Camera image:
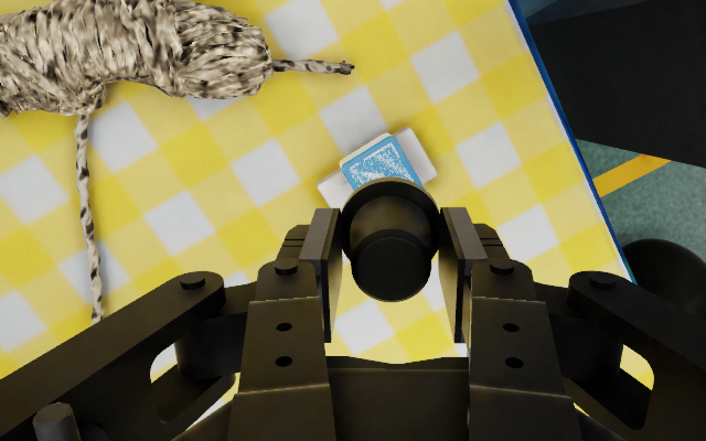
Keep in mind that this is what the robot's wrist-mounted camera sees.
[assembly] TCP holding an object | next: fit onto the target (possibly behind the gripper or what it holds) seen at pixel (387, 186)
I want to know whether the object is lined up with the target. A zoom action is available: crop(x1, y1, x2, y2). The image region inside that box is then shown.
crop(190, 0, 510, 320)
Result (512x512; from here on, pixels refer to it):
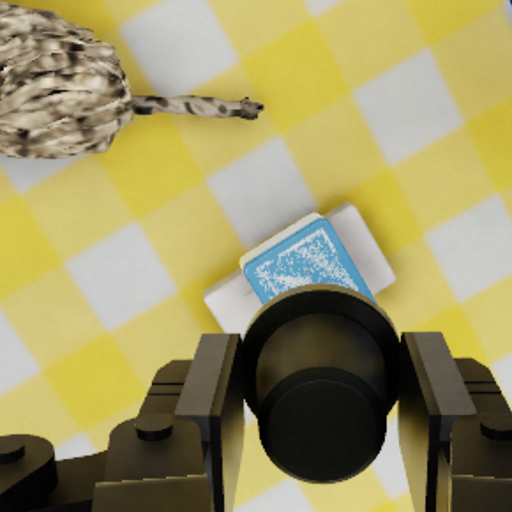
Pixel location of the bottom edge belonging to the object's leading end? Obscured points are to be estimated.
(319, 433)
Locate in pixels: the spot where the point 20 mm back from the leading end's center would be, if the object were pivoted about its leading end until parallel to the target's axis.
(340, 390)
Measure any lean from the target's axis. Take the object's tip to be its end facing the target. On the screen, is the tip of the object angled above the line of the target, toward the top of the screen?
Yes
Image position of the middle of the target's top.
(317, 298)
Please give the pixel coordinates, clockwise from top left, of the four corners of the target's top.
(238, 267), (325, 213), (392, 328), (309, 380)
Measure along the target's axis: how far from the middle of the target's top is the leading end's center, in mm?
Unclear from nearly end-on: about 102 to 131 mm. A side view would help.
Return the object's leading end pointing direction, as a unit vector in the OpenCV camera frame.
[0.05, -0.33, 0.94]
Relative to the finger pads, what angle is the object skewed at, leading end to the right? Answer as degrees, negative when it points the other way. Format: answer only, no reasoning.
0
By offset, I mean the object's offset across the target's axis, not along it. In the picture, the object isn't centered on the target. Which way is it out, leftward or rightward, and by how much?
Leftward, 17.2 mm
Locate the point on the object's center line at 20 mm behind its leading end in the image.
(321, 399)
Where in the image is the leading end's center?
(320, 359)
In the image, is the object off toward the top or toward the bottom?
Top
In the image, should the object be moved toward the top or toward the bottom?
Bottom
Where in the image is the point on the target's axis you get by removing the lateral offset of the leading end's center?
(406, 405)
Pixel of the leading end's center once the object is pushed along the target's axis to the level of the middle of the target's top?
(262, 268)
